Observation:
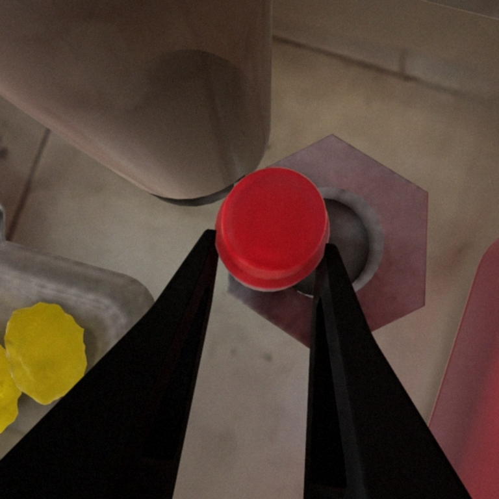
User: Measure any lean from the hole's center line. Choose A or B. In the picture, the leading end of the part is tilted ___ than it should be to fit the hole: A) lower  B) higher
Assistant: A

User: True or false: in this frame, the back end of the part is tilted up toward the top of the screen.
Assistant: True

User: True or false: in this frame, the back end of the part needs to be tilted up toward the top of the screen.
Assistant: False

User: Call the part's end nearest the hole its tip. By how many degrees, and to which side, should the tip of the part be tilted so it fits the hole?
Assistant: 2° to the right

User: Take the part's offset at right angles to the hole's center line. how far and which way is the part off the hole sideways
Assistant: 21 mm left

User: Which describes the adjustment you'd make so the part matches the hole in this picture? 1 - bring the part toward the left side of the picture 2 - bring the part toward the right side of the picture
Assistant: 2

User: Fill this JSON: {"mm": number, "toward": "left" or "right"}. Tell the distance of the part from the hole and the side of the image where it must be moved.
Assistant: {"mm": 21, "toward": "right"}
